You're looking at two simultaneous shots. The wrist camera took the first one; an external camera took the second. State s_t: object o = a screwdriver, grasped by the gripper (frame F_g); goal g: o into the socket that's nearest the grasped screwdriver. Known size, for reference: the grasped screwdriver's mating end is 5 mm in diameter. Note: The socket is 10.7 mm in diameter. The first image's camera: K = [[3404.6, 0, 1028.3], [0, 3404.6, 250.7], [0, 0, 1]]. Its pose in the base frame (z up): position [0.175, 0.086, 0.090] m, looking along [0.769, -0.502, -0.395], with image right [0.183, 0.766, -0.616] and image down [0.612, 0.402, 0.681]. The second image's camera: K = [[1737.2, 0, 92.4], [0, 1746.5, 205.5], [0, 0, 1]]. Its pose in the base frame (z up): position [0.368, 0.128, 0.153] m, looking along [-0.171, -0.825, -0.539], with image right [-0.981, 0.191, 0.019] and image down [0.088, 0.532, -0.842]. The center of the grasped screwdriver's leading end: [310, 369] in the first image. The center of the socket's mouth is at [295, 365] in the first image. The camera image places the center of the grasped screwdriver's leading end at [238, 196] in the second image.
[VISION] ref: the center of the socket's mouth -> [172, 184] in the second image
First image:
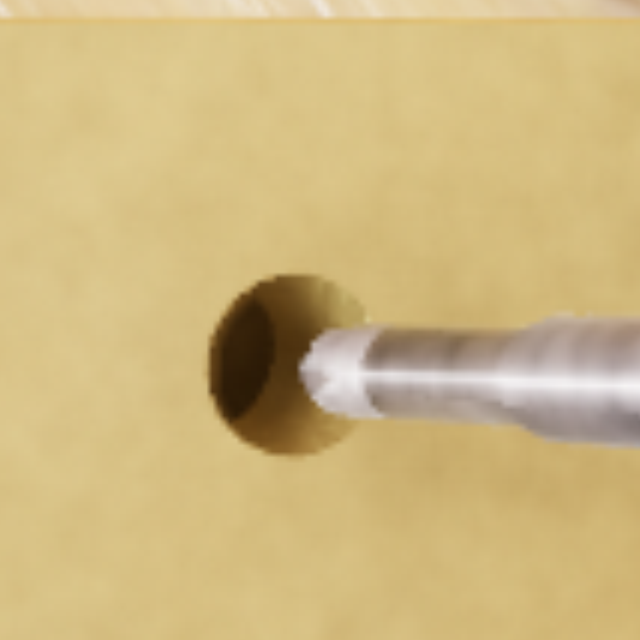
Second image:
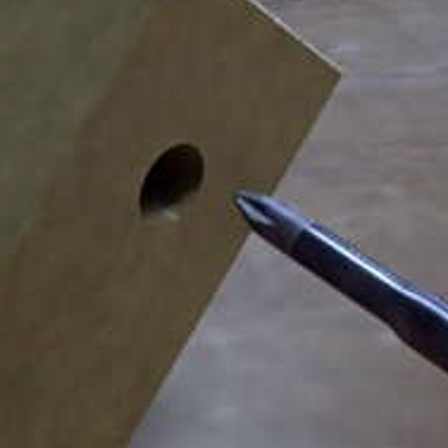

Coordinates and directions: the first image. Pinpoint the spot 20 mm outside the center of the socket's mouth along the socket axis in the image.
[441, 388]

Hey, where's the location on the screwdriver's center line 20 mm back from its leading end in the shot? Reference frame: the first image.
[485, 375]

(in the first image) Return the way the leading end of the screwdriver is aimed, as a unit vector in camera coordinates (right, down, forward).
[-0.61, 0.01, 0.79]

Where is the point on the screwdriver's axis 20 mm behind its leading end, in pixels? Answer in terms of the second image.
[366, 283]

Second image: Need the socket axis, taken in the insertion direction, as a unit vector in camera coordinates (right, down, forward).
[-0.66, -0.41, 0.62]

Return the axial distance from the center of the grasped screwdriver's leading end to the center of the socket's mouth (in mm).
8.8 mm

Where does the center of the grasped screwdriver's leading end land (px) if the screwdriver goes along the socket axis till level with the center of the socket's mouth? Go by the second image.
[185, 166]

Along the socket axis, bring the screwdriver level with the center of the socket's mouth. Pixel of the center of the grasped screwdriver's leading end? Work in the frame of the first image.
[250, 359]

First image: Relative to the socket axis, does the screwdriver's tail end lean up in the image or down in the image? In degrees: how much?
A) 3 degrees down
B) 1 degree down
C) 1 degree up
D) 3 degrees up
D

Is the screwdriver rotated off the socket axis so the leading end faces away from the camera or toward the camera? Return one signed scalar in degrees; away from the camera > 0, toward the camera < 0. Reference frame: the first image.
-3

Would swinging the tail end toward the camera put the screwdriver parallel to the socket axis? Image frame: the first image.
yes

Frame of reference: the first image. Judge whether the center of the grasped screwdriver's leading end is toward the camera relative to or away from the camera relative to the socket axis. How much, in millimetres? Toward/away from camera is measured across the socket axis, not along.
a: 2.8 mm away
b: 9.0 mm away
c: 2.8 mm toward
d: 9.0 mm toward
c
